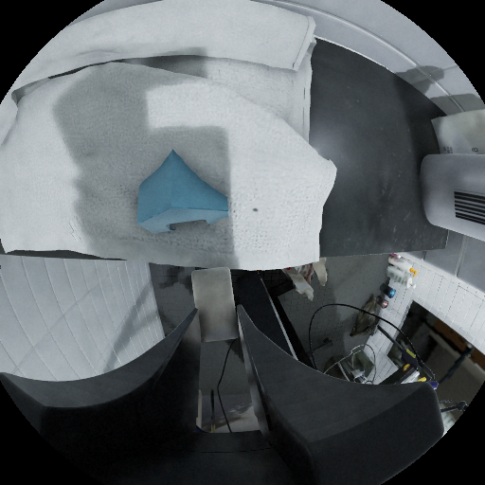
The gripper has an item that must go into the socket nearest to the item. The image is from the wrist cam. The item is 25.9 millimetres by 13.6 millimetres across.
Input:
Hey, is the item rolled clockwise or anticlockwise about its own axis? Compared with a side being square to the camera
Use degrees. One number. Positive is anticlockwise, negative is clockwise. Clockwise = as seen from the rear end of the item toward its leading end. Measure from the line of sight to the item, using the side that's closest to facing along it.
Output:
6
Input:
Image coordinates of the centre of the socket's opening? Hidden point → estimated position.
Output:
(186, 225)
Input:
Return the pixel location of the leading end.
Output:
(210, 269)
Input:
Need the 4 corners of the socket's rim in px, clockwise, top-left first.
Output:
(163, 224), (205, 218), (208, 225), (171, 230)
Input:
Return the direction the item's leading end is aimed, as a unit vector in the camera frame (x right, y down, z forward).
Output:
[-0.15, -0.96, 0.22]
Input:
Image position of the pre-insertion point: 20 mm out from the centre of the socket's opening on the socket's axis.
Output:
(189, 254)
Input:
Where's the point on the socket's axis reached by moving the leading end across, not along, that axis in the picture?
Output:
(190, 270)
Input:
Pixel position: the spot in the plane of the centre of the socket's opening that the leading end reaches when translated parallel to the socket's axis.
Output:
(206, 225)
